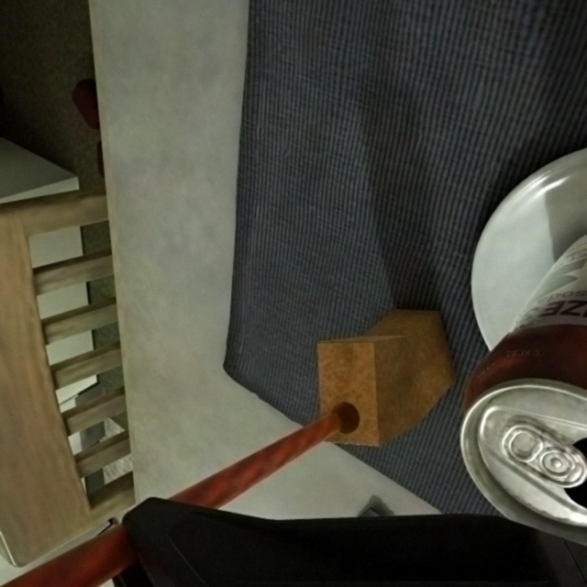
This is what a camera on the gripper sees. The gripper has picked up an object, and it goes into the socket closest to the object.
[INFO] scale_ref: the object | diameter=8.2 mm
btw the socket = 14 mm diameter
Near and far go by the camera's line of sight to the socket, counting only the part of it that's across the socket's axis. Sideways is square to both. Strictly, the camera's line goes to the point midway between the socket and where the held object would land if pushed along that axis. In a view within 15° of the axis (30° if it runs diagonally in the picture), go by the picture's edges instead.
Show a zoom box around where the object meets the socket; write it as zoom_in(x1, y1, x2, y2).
zoom_in(280, 380, 380, 480)
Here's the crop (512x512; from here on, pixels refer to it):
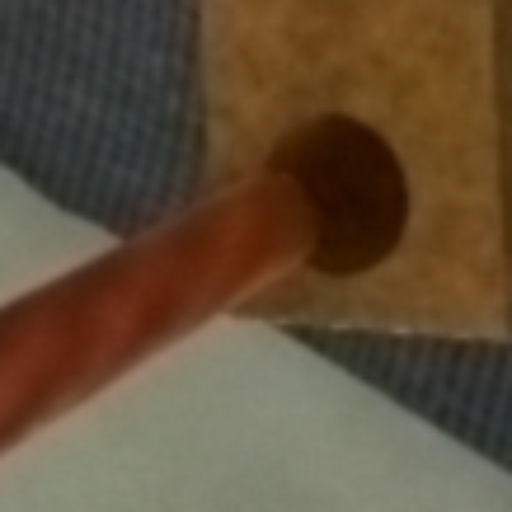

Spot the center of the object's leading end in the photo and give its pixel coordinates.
(272, 221)

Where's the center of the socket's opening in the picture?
(334, 194)

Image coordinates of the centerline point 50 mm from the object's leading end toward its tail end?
(65, 342)

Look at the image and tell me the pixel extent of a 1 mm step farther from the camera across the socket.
10.2

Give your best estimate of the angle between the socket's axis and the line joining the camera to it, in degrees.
27°

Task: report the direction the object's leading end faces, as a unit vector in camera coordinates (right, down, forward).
[0.35, 0.04, 0.94]

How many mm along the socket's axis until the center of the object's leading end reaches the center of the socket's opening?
8 mm

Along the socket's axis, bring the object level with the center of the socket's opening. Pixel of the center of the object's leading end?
(312, 205)

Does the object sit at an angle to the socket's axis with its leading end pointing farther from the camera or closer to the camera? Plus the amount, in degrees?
Farther, 9°

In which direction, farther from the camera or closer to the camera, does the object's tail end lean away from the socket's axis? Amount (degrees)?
Closer, 9°

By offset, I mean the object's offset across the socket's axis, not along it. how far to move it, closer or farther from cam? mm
closer, 2 mm

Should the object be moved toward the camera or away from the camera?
toward the camera
